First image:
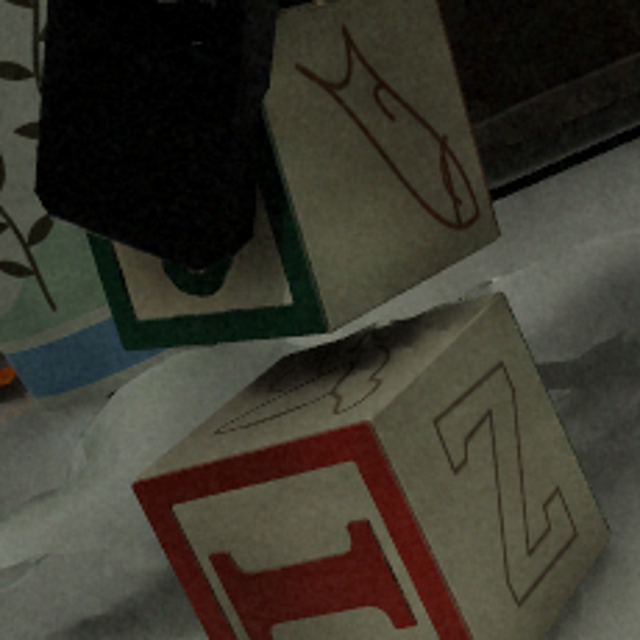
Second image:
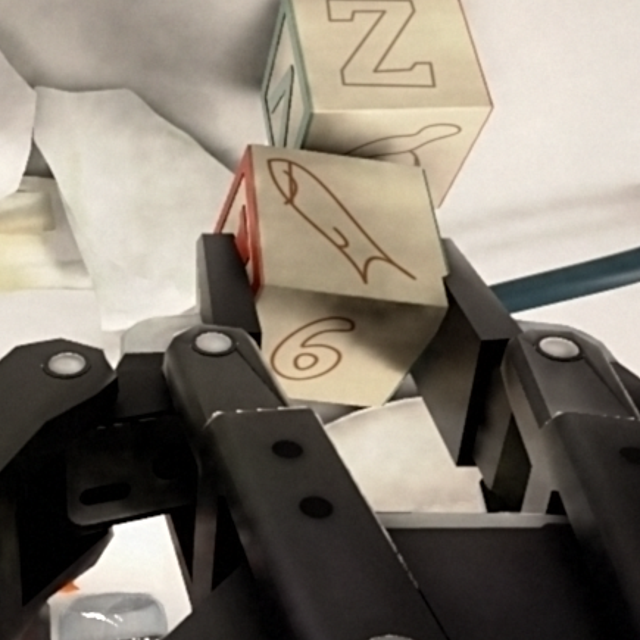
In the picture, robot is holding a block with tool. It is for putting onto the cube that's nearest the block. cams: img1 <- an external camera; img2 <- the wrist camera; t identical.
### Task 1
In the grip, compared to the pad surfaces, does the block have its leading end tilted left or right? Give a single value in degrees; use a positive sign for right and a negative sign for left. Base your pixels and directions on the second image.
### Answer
0
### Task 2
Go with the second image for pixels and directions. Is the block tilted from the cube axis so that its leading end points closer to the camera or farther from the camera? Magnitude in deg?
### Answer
farther, 9°
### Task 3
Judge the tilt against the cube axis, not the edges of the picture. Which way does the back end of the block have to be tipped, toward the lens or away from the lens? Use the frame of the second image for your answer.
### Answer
Away from the lens
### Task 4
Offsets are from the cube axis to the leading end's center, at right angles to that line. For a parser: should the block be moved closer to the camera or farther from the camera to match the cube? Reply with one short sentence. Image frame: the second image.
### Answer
It should be moved closer to the camera.
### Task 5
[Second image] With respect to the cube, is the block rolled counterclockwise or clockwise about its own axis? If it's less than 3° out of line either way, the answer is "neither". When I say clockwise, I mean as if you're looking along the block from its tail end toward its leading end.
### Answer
clockwise
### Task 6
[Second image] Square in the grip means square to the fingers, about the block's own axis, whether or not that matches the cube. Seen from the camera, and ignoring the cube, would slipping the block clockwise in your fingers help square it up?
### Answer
No
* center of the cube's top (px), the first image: (320, 382)
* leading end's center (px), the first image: (315, 295)
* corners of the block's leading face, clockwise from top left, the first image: (122, 353), (305, 262), (503, 238), (329, 335)
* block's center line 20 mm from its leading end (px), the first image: (262, 115)
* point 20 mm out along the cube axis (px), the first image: (234, 201)
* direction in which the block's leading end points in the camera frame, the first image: [0.26, 0.94, 0.20]
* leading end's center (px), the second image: (308, 213)
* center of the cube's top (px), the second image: (380, 165)
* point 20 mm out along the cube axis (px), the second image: (402, 262)
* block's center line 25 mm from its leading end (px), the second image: (324, 328)
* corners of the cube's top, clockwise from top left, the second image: (310, 112), (496, 107), (439, 211), (278, 216)
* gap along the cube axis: 5.9 mm
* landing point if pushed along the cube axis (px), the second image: (303, 186)
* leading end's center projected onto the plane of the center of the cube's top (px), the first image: (338, 343)
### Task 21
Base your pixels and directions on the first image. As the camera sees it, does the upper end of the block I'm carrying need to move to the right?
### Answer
No
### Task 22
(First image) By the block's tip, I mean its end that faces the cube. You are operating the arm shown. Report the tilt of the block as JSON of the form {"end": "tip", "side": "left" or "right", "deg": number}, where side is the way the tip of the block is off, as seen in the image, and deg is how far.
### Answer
{"end": "tip", "side": "left", "deg": 9}
